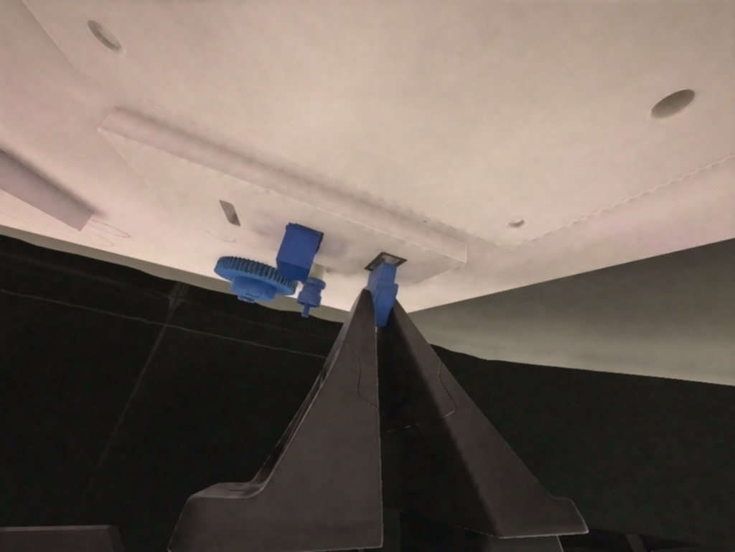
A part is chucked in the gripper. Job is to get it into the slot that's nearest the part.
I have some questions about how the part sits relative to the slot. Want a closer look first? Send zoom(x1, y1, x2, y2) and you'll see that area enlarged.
zoom(320, 220, 420, 320)
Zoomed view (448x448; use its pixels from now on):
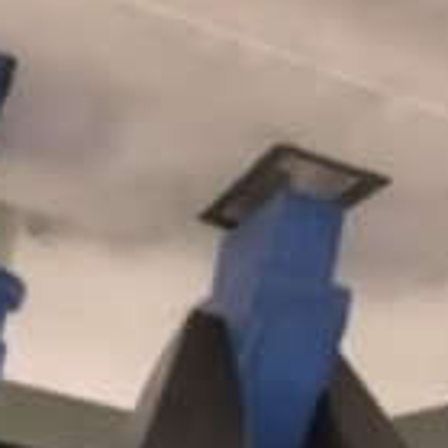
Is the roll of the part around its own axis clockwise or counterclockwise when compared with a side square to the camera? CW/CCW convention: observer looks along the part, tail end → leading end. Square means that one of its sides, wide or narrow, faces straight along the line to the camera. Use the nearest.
clockwise
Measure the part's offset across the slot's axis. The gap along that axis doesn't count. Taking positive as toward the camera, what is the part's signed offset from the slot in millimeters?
-4.2 mm
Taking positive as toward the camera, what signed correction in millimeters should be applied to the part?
+4.2 mm
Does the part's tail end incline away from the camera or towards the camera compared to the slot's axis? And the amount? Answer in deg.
0°
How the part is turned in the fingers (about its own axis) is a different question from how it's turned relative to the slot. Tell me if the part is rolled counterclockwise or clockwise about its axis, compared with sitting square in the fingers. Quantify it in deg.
0°
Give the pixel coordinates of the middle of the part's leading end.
x=279, y=223
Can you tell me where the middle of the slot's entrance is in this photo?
x=284, y=202
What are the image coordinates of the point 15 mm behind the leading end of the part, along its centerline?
x=254, y=358
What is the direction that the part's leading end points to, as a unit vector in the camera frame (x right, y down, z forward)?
[0.19, -0.92, 0.33]
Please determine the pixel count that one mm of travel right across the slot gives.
9.7
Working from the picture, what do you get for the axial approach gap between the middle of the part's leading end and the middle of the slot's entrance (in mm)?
0.7 mm
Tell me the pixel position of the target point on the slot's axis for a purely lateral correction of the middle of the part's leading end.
x=283, y=208
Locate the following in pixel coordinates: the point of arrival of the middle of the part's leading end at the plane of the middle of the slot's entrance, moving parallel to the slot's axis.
x=280, y=217
